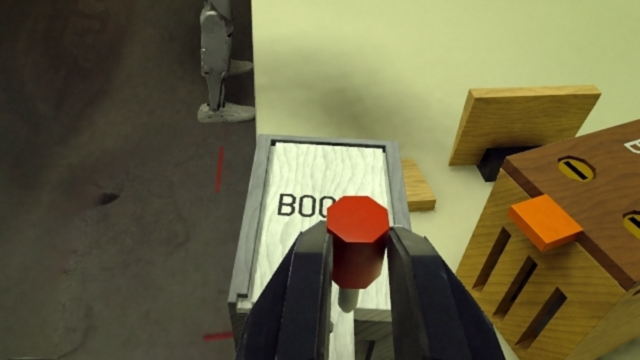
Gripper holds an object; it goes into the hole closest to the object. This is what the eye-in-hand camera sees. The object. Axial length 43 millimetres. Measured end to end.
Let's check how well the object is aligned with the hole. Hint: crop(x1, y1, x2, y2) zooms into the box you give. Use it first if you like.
crop(240, 200, 400, 360)
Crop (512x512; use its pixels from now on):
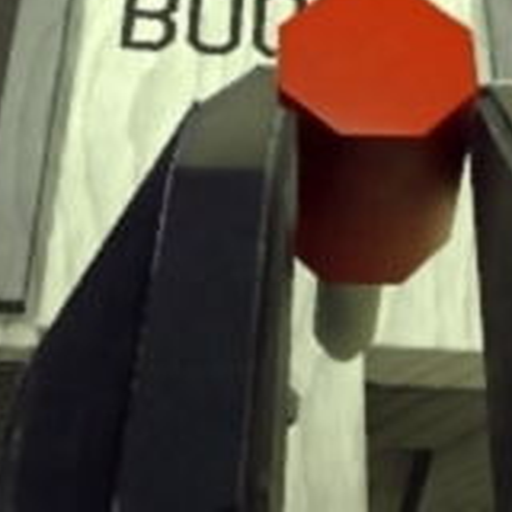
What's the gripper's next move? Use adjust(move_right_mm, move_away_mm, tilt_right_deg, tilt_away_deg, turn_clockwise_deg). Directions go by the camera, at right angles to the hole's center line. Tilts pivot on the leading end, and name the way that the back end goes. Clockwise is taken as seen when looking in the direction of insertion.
adjust(-6.7, 9.9, 2, 1, 0)
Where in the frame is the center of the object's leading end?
[341, 349]
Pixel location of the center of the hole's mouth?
[269, 400]
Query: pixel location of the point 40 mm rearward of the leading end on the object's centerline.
[374, 81]
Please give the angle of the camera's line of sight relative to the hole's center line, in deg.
29°
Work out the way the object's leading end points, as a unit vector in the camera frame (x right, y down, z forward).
[-0.02, 0.71, 0.70]
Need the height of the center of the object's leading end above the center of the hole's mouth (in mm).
30.0 mm
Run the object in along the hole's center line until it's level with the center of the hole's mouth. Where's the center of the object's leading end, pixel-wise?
[316, 492]
